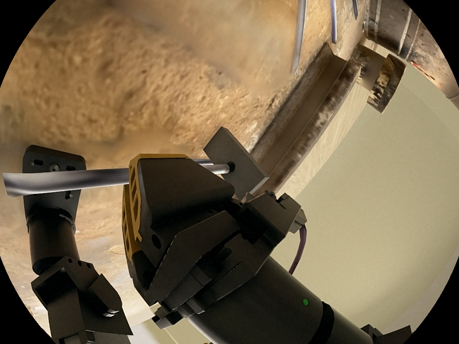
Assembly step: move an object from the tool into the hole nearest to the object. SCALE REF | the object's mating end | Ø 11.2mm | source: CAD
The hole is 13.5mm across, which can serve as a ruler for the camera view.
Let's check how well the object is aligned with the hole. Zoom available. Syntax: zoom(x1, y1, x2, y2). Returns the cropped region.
zoom(170, 120, 270, 220)
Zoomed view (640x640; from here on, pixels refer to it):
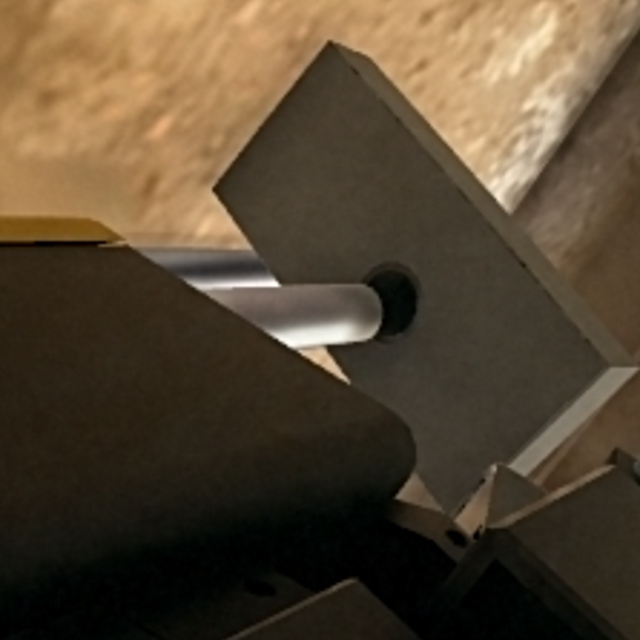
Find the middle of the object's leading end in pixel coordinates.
(358, 312)
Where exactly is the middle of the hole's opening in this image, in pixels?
(389, 302)
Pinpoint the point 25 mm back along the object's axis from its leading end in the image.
(281, 317)
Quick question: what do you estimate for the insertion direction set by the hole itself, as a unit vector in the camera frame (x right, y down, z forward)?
[0.55, 0.03, 0.83]
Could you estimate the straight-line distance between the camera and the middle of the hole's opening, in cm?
22.1 cm
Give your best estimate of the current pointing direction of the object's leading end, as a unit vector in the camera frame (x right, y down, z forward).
[0.52, -0.05, 0.85]
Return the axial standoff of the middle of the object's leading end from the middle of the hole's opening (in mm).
10.4 mm
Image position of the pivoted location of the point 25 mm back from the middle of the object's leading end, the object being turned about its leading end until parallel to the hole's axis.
(277, 305)
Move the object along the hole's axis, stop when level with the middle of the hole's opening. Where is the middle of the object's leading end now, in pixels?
(387, 314)
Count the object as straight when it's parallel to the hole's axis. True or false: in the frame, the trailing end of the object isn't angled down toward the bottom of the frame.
False
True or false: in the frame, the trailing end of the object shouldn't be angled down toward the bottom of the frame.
True
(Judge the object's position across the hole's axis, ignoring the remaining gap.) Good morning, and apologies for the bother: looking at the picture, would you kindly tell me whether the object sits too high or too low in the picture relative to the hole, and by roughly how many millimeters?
Too low, by 2.4 mm
